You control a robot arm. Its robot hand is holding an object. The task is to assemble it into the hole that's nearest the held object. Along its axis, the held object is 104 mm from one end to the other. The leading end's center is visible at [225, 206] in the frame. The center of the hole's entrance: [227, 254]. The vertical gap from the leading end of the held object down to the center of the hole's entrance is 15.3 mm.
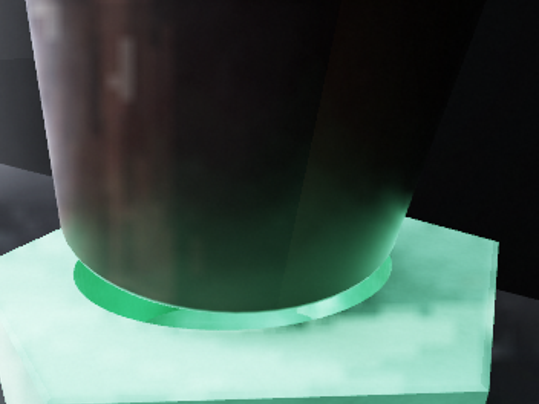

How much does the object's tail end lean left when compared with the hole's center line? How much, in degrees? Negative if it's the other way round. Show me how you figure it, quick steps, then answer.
Leading end at [225, 206]
30 mm back along its center line: [236, 88]
If it were straight, that would be at [223, 81]
The difference has a component of 12.6 px right
At about 4.49 px/mm, that's 12.6 / 4.49 = 2.8 mm
Its tail end leans asin(2.8 / 30) = 5° that way, so its leading end points left
So: -5
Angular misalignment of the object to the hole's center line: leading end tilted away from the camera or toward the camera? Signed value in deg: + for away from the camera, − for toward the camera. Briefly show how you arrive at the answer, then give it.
If it were straight, the object would be seen about 73° from end-on
It's seen about 59° from end-on
Its tail end leans 73 - 59 = 14° toward the camera, so its leading end points away from the camera
So: 14
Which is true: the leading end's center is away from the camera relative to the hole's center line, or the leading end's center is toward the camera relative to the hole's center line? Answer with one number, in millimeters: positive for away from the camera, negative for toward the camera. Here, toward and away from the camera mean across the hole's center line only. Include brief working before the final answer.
Leading end at [225, 206], hole at [227, 254]
Gap along the axis ≈ 15.3 mm
Pushed straight in, it lands at [225, 261]
Its miss has a component of 7.3 px toward the camera
Scale that way ≈ 1.38 px/mm
Offset = 7.3 / 1.38 = 5.3 mm
So: -5.3
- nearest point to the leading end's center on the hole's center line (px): [226, 200]
